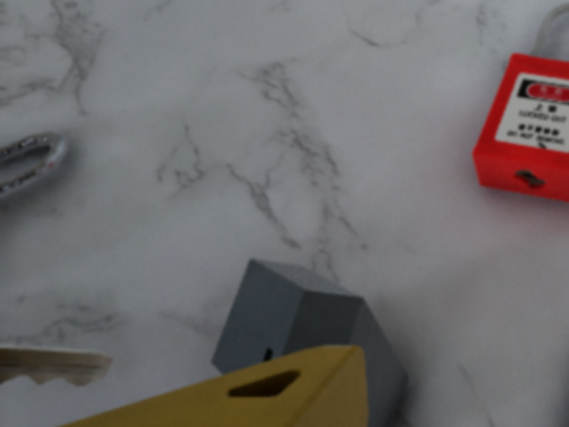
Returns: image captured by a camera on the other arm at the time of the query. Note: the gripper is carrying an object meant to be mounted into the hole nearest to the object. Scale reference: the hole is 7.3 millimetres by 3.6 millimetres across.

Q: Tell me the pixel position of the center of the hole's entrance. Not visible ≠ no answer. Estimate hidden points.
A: (264, 367)

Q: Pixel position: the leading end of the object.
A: (108, 367)

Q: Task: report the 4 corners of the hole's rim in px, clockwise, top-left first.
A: (267, 346), (273, 351), (260, 388), (254, 383)

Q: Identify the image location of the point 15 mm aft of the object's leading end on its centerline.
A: (11, 363)

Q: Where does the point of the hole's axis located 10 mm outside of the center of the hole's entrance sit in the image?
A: (216, 364)

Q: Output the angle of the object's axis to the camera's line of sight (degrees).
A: 74.0 degrees

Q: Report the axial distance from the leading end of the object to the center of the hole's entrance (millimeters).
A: 30.5 mm

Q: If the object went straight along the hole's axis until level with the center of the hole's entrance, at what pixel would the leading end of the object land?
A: (269, 375)

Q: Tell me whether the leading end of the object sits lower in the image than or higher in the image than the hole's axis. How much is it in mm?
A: Lower, 1.3 mm

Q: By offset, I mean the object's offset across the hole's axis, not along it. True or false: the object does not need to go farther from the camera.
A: False

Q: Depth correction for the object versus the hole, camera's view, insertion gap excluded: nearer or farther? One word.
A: farther
